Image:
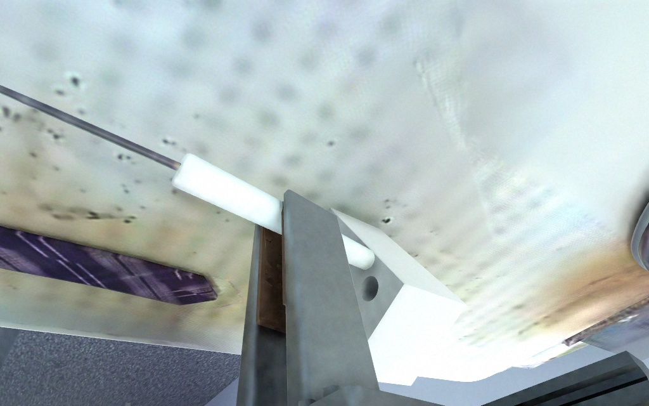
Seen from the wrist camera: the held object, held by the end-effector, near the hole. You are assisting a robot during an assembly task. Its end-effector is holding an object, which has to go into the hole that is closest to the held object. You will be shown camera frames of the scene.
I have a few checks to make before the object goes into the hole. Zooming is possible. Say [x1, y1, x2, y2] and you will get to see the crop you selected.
[310, 210, 430, 330]
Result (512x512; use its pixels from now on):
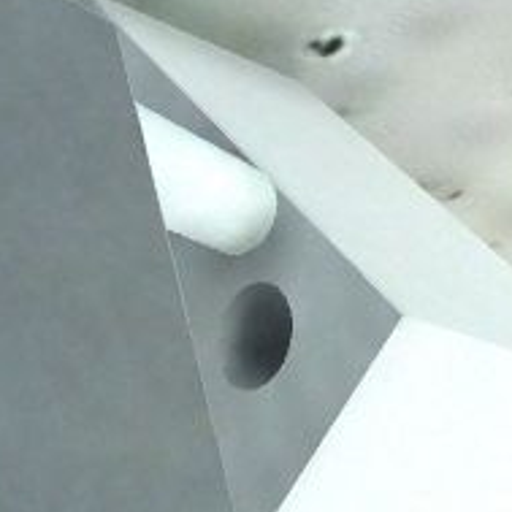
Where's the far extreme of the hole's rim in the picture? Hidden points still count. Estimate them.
(220, 322)
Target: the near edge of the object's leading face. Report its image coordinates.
(279, 224)
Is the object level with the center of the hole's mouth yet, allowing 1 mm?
Yes
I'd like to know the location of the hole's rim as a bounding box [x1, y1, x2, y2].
[216, 281, 292, 390]
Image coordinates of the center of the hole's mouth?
(253, 335)
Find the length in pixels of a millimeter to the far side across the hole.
6.2
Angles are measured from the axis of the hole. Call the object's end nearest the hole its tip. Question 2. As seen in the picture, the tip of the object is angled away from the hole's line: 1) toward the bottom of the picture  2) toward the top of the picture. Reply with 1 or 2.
1
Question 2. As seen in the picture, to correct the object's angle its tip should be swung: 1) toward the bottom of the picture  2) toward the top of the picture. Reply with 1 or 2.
2
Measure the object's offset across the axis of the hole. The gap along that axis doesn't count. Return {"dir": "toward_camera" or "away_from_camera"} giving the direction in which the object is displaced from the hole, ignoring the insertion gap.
{"dir": "away_from_camera"}
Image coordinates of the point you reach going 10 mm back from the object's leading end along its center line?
(188, 186)
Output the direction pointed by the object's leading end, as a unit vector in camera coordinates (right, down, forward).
[0.76, 0.42, 0.50]
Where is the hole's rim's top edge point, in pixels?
(269, 282)
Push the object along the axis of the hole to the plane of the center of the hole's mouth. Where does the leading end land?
(253, 216)
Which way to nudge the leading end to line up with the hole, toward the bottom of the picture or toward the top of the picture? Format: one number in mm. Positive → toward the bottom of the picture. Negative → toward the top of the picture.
12
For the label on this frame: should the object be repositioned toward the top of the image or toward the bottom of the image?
Bottom
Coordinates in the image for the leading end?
(251, 216)
